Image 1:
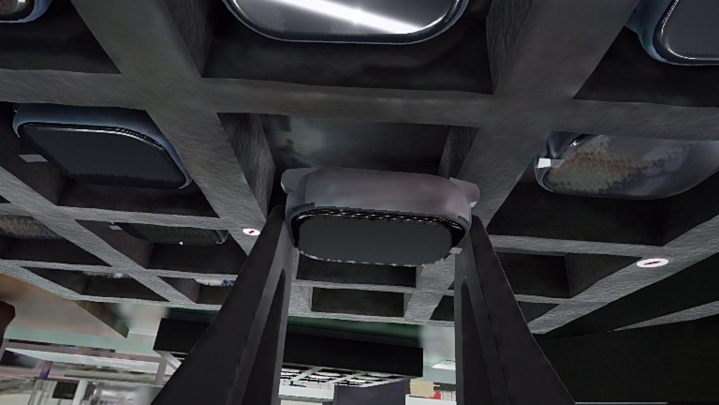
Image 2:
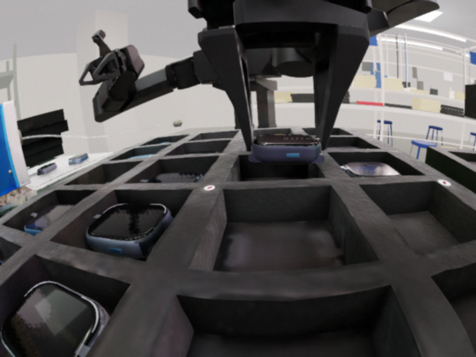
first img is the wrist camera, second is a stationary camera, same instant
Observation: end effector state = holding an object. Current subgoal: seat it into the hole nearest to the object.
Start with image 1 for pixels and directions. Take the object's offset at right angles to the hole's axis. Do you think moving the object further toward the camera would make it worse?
Yes

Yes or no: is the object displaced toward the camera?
Yes

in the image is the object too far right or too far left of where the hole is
too far right
